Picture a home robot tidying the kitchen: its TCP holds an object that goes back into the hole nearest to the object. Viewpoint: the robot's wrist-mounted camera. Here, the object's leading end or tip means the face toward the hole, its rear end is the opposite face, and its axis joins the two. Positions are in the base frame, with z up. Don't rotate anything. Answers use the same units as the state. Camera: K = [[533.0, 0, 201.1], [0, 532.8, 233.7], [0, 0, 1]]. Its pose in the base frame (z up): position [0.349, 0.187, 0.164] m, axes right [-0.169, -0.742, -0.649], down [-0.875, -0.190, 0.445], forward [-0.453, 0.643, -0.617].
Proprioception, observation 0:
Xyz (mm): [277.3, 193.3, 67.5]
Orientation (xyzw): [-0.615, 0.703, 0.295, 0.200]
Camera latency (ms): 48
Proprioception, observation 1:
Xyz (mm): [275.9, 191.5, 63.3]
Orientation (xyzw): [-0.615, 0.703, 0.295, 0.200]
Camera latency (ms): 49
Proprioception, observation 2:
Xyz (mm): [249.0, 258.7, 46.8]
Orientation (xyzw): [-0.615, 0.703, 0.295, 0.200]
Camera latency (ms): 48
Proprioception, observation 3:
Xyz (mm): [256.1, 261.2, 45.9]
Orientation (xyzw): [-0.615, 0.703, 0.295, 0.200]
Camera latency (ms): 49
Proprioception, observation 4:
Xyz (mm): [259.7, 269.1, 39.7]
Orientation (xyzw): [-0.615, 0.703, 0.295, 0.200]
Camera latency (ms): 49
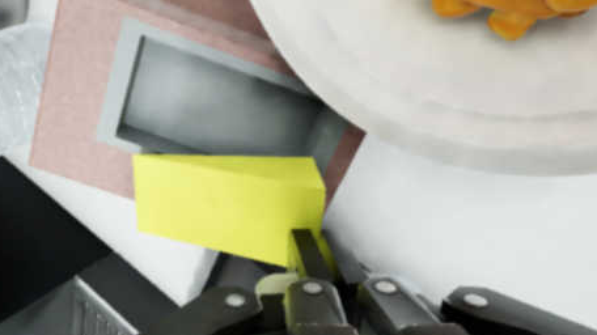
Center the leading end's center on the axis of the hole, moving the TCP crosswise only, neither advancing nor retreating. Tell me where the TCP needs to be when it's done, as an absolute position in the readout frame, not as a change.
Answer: [284.1, 265.9, 38.1]
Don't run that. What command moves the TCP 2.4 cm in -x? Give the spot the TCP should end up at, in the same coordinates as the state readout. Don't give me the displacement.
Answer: [235.7, 269.1, 39.7]
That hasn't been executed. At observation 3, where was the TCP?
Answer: [256.1, 261.2, 45.9]
